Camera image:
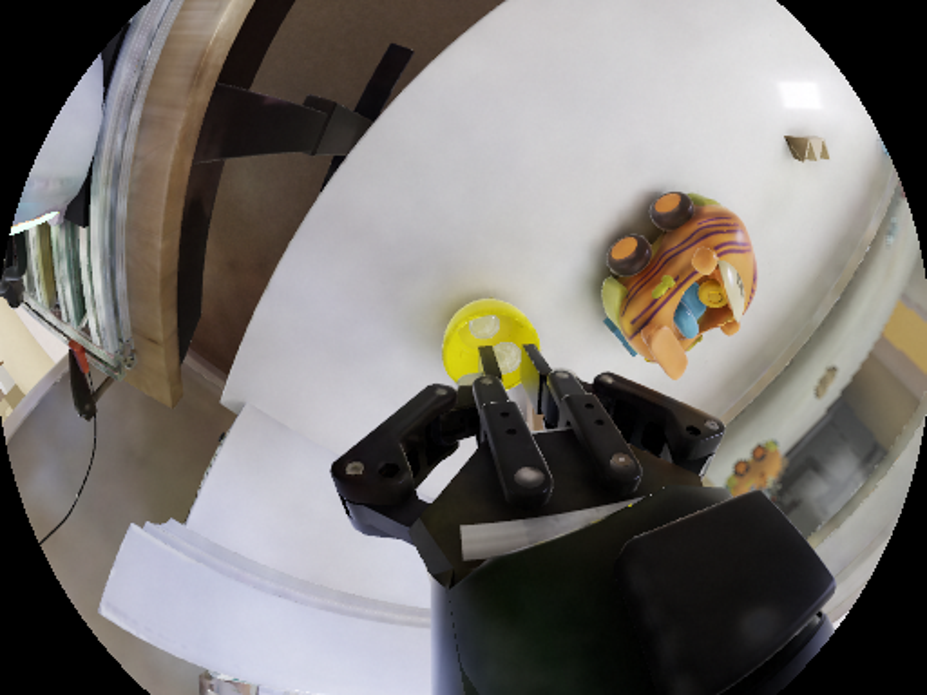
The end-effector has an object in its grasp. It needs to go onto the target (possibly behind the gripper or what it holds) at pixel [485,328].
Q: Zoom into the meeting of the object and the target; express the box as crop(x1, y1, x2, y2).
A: crop(380, 260, 570, 450)
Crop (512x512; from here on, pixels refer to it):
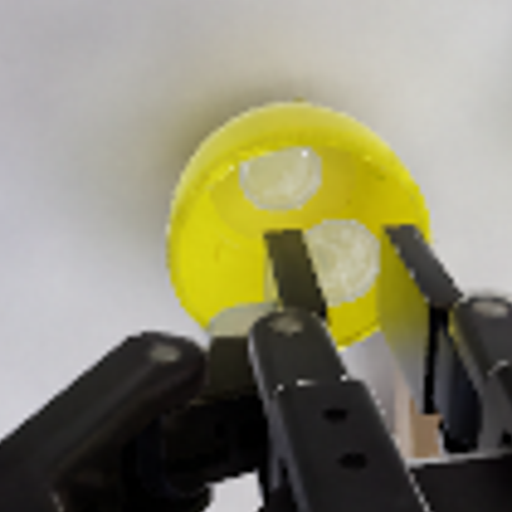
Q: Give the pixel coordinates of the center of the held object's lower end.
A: [332, 255]
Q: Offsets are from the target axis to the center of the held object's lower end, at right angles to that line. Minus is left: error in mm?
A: 6.2 mm
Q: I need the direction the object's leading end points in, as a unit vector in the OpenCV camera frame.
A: [-0.07, -0.58, 0.81]
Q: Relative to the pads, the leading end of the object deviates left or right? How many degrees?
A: Hard to tell from this view: probably between 22° left and 9° right. A closer look or another angle would help.
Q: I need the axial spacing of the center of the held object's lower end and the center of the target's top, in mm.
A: 33.8 mm
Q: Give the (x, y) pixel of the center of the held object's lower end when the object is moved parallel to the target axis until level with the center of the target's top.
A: [307, 175]
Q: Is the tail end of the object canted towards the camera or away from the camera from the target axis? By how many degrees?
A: away, 3°
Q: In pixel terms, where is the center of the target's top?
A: [283, 184]
